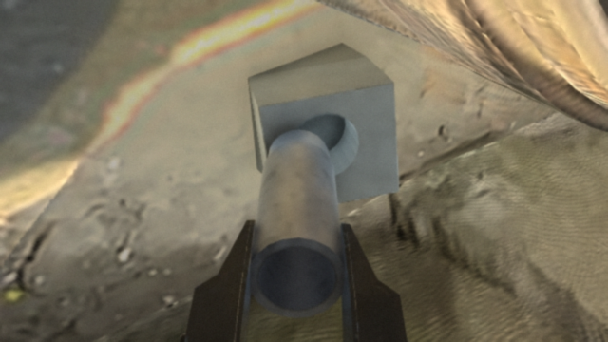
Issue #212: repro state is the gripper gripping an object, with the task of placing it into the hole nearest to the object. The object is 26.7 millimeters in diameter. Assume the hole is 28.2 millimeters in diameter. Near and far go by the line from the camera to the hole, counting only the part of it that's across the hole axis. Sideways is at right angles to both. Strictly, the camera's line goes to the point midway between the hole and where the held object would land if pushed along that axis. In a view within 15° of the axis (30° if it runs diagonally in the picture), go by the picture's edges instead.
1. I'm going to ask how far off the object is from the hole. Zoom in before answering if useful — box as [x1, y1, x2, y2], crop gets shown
[140, 50, 430, 340]
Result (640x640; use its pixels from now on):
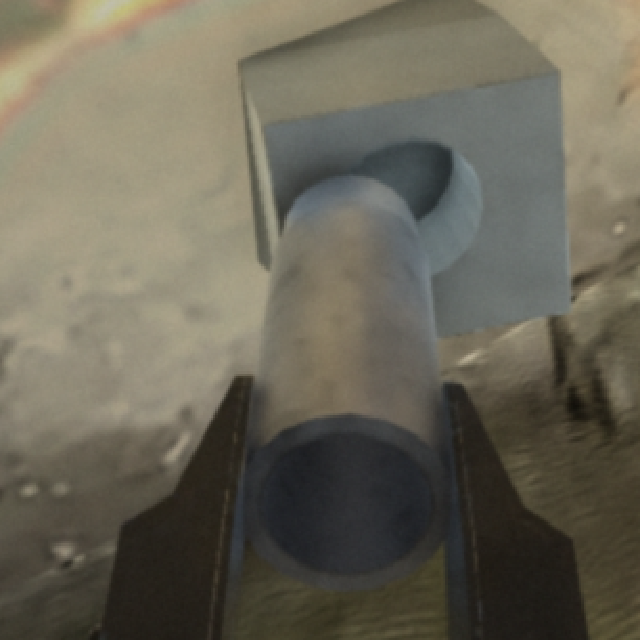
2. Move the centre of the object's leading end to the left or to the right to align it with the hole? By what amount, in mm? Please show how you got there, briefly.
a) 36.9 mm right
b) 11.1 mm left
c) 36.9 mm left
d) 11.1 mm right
Leading end at (350, 237), hole at (407, 212)
Gap along the axis ≈ 3.7 mm
Pushed straight in, it lands at (346, 229)
Its miss has a component of 61.5 px to the left
Scale that way ≈ 5.52 px/mm
Offset = 61.5 / 5.52 = 11.1 mm
Answer: d
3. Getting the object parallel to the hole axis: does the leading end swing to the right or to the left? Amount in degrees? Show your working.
Leading end at (350, 237)
50 mm back along its center line: (348, 386)
If it were straight, that would be at (412, 382)
The difference has a component of 59.1 px to the left
At about 6.95 px/mm, that's 59.1 / 6.95 = 8.5 mm
Its rear end leans asin(8.5 / 50) = 10° that way, so its leading end points to the right
Answer: left, 10°
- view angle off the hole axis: 27°
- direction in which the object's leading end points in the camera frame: [0.00, -0.45, 0.90]
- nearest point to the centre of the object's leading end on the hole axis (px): (411, 220)
